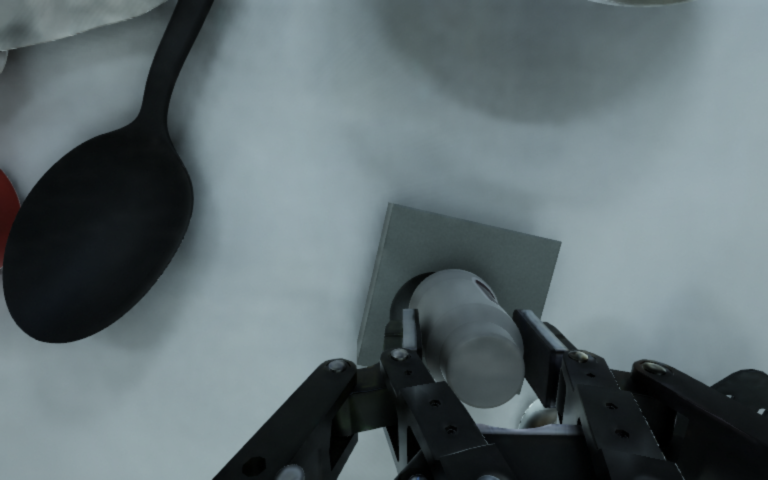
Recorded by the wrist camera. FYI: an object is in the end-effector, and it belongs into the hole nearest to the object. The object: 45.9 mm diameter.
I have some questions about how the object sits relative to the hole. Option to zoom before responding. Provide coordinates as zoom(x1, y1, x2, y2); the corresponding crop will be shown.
zoom(350, 230, 570, 450)
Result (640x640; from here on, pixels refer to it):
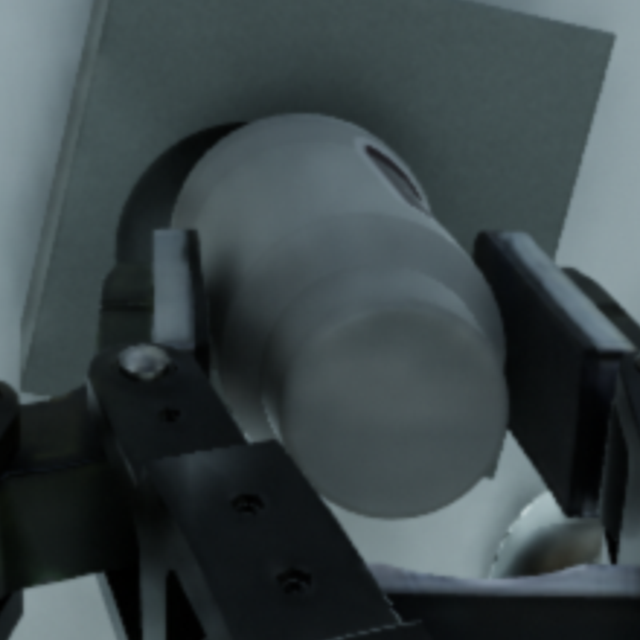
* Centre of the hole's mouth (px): [242, 248]
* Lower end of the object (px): [296, 238]
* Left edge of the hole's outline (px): [114, 251]
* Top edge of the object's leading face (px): [298, 111]
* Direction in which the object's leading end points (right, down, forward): [0.03, -0.09, 1.00]
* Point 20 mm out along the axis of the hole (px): [266, 286]
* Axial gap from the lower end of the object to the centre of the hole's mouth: 5.3 mm
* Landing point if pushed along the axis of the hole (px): [289, 229]

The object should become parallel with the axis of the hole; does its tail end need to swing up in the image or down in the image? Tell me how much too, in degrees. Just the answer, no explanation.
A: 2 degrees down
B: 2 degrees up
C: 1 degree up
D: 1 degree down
A

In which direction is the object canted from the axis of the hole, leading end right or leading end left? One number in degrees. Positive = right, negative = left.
6

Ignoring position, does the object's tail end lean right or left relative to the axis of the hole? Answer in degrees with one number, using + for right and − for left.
-6

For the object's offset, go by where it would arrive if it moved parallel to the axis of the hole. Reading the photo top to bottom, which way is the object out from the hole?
Toward the top

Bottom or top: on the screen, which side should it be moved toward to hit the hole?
bottom

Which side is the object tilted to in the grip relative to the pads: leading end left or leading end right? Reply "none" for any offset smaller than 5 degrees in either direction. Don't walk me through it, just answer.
none
